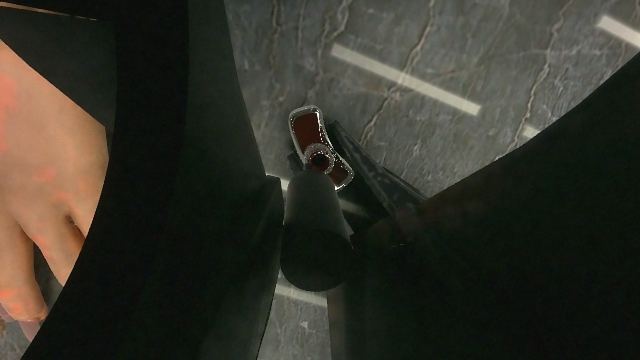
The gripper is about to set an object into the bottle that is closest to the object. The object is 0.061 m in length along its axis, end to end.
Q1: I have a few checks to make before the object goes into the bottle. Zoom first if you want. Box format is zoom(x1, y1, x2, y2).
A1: zoom(260, 110, 360, 210)
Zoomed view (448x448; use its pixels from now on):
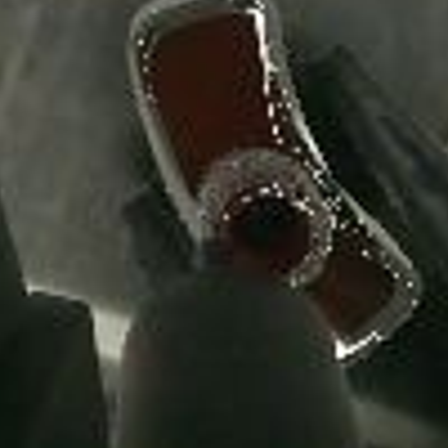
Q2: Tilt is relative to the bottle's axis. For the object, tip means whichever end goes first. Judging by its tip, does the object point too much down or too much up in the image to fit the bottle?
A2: up
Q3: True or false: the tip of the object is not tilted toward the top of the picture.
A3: False
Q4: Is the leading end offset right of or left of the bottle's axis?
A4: left
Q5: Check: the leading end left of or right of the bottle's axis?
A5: left
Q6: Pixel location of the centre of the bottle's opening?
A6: (268, 238)
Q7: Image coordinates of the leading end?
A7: (217, 251)
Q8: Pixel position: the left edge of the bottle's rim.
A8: (227, 238)
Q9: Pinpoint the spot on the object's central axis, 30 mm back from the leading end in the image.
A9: (229, 394)
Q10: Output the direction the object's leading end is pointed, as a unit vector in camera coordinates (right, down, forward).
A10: [-0.06, -0.36, 0.93]
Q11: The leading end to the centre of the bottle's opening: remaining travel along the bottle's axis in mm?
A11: Hard to tell from nearly end-on: probably 0 to 13 mm. A side view would help.
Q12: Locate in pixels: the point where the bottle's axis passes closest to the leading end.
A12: (270, 245)
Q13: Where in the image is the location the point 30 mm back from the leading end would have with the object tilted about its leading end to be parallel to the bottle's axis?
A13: (228, 369)
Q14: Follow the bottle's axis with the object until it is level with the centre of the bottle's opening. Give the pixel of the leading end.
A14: (216, 243)
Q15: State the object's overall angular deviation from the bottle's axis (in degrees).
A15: 3°
